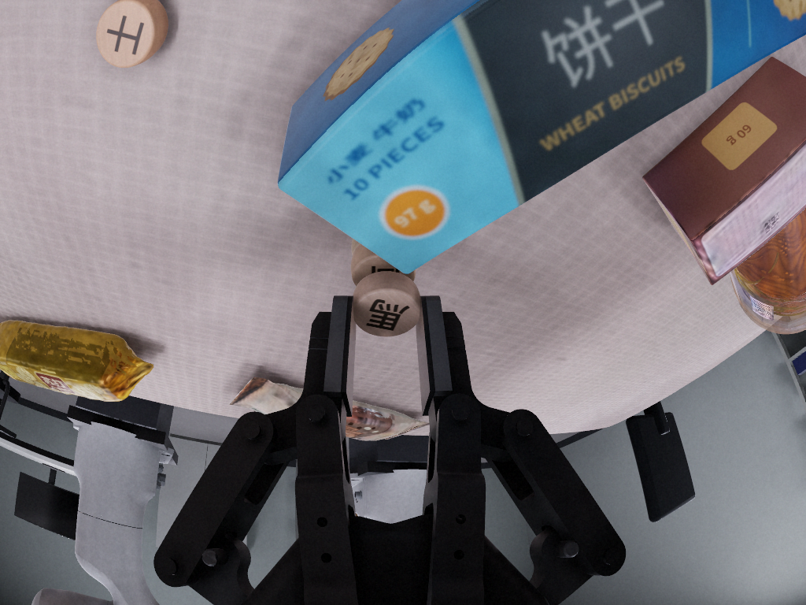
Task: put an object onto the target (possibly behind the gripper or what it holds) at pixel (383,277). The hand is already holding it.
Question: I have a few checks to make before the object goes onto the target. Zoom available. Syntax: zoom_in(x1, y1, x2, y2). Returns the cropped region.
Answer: zoom_in(300, 230, 440, 370)
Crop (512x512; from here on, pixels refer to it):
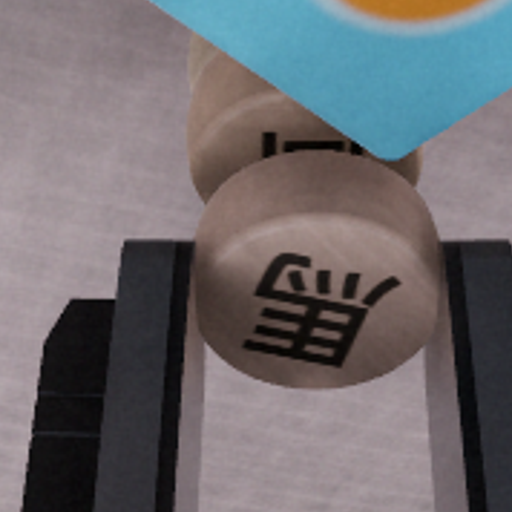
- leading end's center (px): [315, 238]
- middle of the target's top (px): [307, 173]
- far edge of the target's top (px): [311, 245]
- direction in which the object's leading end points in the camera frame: [-0.05, -0.69, 0.72]
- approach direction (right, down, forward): [-0.07, -0.80, 0.59]
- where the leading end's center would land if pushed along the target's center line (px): [313, 189]
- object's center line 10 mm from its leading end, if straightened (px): [320, 319]

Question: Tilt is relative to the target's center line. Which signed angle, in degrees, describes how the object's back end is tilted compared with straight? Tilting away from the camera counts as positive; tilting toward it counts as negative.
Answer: -9°

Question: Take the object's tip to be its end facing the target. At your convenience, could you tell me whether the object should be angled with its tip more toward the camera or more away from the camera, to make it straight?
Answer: Toward

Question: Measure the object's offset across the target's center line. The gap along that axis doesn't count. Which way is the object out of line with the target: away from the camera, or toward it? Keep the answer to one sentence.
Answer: It is out of line away from the camera.

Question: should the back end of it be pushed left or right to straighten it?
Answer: right

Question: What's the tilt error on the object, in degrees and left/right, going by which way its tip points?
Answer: 2° right
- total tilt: 9 degrees
